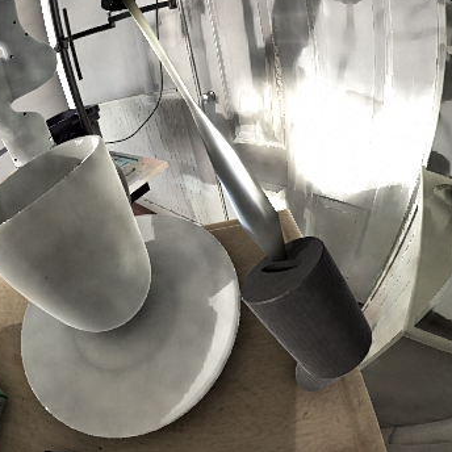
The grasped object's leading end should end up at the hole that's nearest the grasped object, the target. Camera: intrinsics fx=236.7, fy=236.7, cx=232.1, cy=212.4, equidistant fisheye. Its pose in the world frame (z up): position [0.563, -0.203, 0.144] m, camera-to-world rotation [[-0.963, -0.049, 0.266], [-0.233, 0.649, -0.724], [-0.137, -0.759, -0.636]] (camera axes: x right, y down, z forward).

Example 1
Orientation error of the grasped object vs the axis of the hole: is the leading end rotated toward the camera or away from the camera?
Toward
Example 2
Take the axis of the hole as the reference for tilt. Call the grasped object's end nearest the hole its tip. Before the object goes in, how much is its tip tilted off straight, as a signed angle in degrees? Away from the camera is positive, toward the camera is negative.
-4°
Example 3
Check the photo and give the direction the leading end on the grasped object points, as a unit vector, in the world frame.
[-0.50, 0.41, -0.76]
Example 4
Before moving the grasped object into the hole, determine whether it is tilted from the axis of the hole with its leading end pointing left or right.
Left
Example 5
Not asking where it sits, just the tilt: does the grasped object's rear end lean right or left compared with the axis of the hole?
Right
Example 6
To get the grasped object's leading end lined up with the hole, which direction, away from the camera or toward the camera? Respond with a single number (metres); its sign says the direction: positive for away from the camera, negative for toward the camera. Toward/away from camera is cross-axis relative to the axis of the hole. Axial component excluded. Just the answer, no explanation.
-0.001
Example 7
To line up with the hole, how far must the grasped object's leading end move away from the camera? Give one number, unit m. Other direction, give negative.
-0.001
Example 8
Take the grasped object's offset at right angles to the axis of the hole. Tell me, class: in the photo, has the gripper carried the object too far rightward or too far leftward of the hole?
It has carried it too far rightward.
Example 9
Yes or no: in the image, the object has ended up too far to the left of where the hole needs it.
No
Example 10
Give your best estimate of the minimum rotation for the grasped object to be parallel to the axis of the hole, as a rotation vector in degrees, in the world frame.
[-5, 3, 5]
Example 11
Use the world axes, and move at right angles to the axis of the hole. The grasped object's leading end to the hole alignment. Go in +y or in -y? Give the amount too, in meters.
+y, 0.002 m
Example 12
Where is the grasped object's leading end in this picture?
[280, 260]
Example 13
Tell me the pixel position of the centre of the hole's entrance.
[279, 266]
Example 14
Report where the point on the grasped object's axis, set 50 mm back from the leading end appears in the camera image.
[208, 132]
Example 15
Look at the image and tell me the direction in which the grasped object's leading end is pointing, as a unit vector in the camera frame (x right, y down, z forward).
[0.49, 0.87, 0.06]
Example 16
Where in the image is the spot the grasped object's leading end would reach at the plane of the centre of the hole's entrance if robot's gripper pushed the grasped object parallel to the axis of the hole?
[282, 263]
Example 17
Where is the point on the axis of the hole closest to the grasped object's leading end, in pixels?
[277, 263]
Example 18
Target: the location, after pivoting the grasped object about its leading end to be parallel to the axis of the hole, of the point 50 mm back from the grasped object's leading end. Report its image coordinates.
[191, 139]
